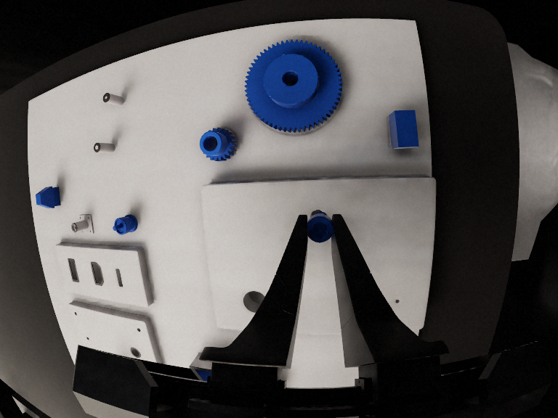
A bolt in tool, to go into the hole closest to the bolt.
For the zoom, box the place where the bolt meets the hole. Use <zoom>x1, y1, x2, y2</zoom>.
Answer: <zoom>280, 170, 380, 270</zoom>
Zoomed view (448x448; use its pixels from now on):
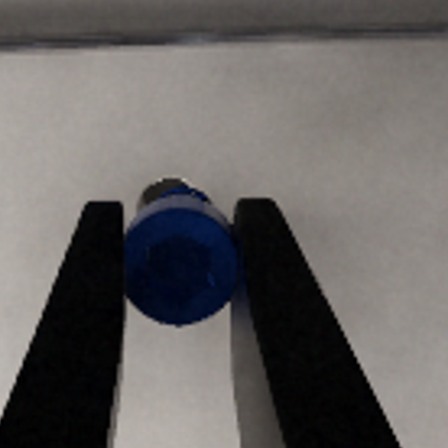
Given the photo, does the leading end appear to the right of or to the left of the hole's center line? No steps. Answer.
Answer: right
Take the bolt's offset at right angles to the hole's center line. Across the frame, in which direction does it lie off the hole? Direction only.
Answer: right
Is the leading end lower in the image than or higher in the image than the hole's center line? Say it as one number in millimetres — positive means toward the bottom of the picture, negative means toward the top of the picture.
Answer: -2
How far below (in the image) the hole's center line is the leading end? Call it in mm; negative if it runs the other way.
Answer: -2
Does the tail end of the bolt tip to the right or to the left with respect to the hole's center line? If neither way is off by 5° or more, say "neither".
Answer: neither
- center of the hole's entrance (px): (170, 211)
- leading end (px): (183, 217)
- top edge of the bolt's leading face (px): (184, 184)
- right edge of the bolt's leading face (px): (216, 218)
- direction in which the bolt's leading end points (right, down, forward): [0.16, -0.16, 0.97]
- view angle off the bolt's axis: 11°
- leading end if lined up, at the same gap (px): (167, 229)
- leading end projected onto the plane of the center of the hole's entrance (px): (185, 199)
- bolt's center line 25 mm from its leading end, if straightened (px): (178, 260)
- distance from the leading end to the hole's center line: 3 mm
